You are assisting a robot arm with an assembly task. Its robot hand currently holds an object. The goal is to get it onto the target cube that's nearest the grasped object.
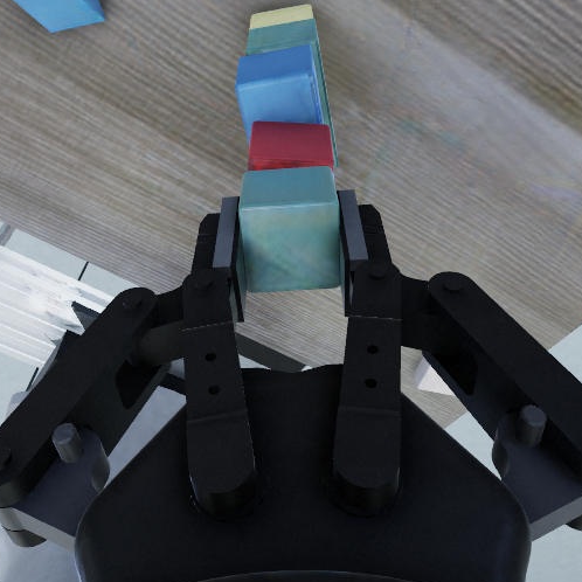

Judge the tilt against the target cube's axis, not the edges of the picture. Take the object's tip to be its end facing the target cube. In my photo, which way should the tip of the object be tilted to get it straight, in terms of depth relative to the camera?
Toward the camera

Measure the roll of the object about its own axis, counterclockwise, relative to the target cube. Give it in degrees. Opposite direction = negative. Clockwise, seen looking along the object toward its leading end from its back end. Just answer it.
7

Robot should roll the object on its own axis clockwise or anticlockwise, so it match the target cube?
clockwise

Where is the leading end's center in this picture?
[289, 208]

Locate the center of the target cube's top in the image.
[288, 195]

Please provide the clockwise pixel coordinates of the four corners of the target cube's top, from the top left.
[248, 157], [333, 161], [324, 231], [246, 227]

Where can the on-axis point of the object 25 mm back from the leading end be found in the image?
[289, 244]

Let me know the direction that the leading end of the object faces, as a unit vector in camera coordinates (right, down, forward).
[0.02, -0.44, 0.90]

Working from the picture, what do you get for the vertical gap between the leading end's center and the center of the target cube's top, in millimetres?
7.8 mm

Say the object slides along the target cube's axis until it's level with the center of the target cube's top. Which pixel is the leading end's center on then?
[289, 196]
